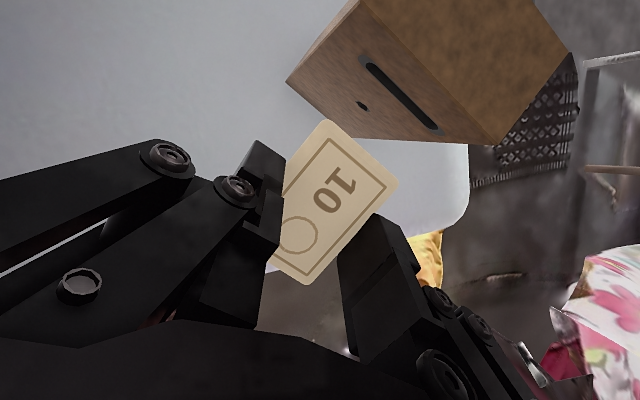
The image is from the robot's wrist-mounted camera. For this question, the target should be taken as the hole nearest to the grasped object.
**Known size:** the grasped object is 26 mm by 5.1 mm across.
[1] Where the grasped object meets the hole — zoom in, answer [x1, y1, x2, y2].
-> [170, 0, 560, 390]
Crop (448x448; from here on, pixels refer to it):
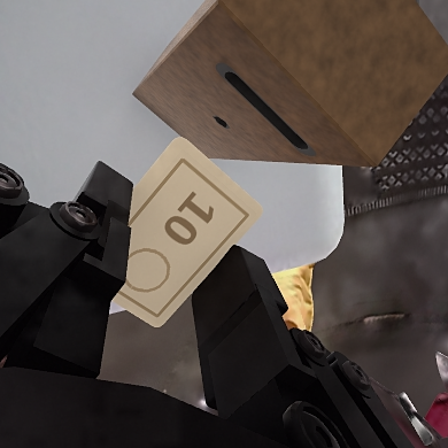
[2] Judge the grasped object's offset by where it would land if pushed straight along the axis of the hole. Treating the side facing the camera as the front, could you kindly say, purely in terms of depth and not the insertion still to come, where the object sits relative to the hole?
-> In front of it
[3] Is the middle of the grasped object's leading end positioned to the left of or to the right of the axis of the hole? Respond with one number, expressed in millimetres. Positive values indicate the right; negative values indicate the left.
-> 0
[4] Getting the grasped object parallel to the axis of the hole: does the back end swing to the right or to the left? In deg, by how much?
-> right, 4°
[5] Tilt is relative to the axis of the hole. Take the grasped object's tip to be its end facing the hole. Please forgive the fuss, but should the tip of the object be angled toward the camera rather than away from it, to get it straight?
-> No
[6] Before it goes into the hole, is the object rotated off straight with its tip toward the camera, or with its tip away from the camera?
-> It's rotated with its tip toward the camera.
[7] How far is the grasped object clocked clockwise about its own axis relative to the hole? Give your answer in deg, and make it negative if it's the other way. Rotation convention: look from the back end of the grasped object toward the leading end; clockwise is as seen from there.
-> 2
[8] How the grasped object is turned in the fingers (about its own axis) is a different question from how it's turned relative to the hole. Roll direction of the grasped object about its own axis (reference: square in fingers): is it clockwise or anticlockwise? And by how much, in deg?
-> clockwise, 1°
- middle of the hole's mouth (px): (267,112)
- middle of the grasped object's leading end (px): (224,172)
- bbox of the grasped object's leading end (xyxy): [177, 132, 268, 211]
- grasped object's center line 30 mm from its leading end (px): (136,275)
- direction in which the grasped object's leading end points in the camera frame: [0.64, -0.75, -0.16]
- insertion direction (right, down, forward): [0.60, -0.80, -0.02]
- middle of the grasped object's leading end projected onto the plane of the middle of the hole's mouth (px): (276,103)
